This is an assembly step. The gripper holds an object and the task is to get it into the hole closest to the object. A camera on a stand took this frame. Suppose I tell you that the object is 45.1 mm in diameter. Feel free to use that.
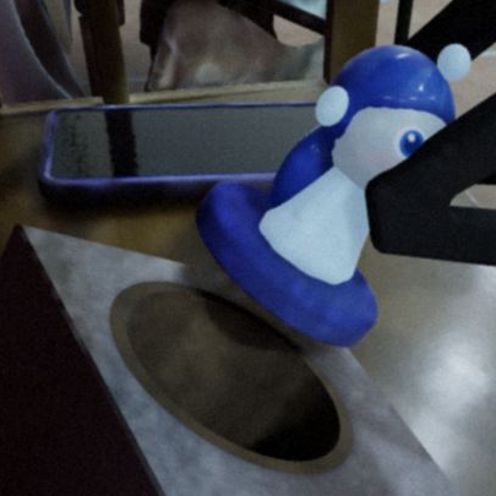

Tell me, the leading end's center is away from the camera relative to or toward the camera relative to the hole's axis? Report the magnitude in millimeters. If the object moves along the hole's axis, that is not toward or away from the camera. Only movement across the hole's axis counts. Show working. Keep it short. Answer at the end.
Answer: Leading end at (282, 274), hole at (240, 371)
Gap along the axis ≈ 9.1 mm
Pushed straight in, it lands at (261, 306)
Its miss has a component of 65.1 px away from the camera
Scale that way ≈ 2.06 px/mm
Offset = 65.1 / 2.06 = 31.6 mm
So: 31.6 mm away
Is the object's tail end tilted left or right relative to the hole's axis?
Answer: Right
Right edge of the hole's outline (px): (338, 438)
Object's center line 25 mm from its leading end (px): (354, 181)
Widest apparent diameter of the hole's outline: 246 px
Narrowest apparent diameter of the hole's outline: 115 px
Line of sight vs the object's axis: 71 deg
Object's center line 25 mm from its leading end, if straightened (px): (347, 176)
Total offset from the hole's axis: 31.8 mm
